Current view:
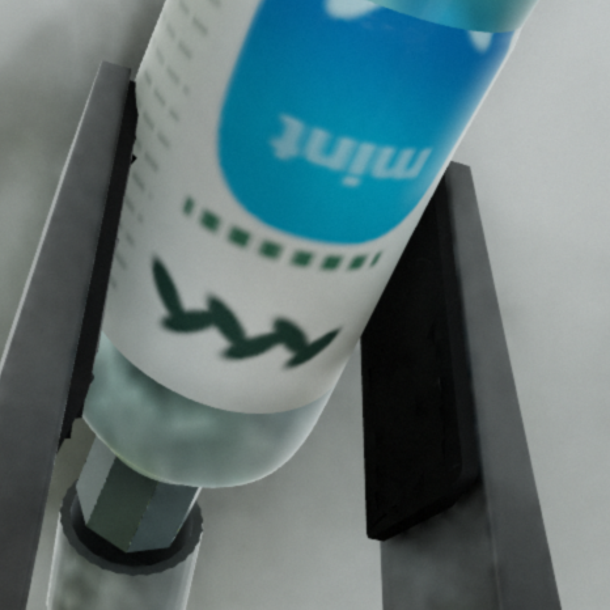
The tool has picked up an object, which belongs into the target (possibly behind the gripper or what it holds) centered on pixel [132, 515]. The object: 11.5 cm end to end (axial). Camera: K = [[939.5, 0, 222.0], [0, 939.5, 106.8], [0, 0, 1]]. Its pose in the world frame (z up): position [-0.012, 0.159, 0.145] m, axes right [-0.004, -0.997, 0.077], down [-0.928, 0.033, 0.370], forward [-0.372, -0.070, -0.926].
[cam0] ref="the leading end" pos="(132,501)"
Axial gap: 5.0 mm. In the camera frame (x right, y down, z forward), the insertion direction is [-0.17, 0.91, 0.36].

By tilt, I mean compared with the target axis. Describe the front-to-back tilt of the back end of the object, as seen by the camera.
Leaning toward the camera
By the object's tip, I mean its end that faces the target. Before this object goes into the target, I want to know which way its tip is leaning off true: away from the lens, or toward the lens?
Away from the lens
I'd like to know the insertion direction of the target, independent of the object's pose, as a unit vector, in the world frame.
[-0.98, 0.18, -0.01]
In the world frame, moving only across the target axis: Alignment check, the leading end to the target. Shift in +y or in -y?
-y
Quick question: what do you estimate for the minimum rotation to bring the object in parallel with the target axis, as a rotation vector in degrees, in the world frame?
[1, 6, 9]
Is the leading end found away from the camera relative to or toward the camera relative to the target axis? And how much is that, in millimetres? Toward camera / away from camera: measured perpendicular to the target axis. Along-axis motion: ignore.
2 mm toward
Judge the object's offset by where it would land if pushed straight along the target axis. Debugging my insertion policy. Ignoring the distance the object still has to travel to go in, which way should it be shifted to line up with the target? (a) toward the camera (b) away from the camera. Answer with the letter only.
b
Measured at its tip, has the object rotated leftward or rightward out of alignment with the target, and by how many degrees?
Leftward, 9.3°
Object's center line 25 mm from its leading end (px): (177,396)
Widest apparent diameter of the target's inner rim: 123 px
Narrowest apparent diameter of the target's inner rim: 96 px
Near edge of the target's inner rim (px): (123,565)
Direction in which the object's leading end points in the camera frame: [-0.33, 0.84, 0.44]
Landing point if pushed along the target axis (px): (128,523)
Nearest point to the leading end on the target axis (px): (136,493)
